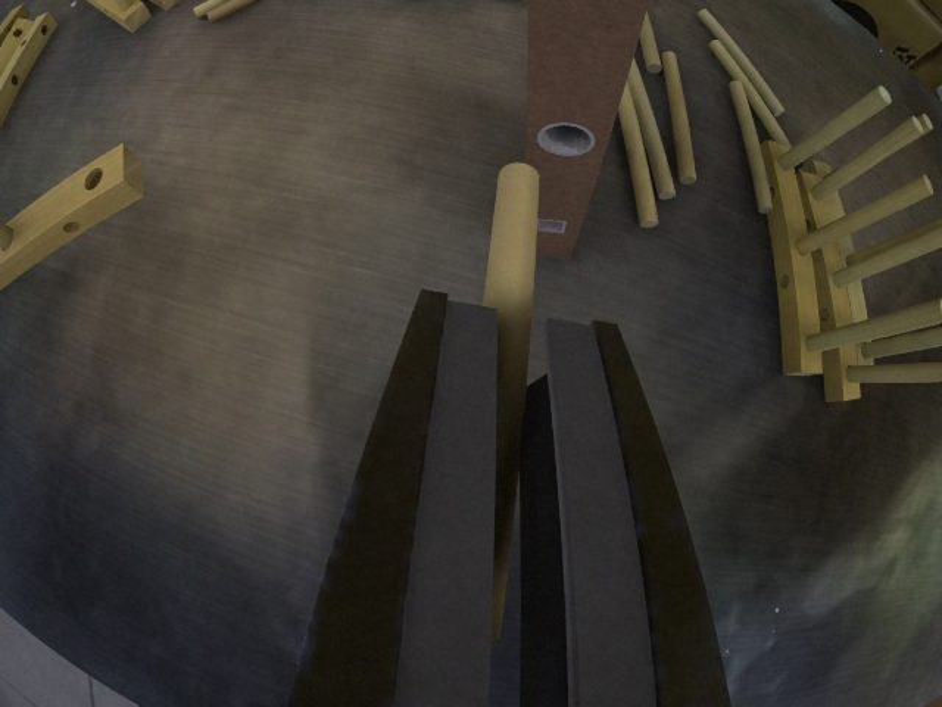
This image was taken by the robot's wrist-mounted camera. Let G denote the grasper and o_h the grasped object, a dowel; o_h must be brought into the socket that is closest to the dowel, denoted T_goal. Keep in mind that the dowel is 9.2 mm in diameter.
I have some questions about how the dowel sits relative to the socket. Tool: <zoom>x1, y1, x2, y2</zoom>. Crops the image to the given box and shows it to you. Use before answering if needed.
<zoom>330, 40, 670, 380</zoom>
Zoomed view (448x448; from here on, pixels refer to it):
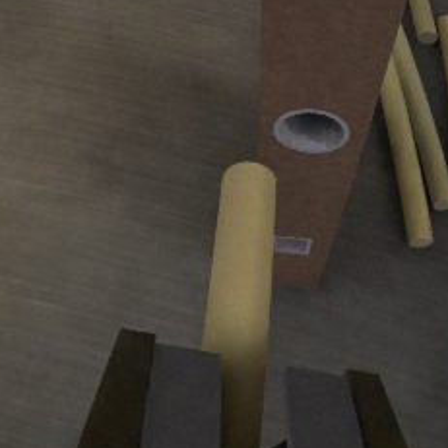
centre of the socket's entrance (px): (311, 132)
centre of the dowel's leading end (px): (249, 179)
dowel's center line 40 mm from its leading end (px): (231, 385)
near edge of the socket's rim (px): (313, 112)
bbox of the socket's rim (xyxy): [278, 112, 344, 150]
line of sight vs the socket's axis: 53.9°
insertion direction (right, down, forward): [0.12, -0.98, 0.14]
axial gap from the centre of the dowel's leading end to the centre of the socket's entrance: 16.2 mm
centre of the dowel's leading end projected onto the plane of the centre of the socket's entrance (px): (255, 107)

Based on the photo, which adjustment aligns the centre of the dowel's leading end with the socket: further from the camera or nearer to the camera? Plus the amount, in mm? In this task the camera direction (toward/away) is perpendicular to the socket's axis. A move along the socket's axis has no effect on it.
further, 6.5 mm

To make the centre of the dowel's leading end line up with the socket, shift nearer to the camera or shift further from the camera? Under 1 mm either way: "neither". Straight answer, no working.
further

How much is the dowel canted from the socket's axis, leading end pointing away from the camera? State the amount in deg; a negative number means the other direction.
14.1
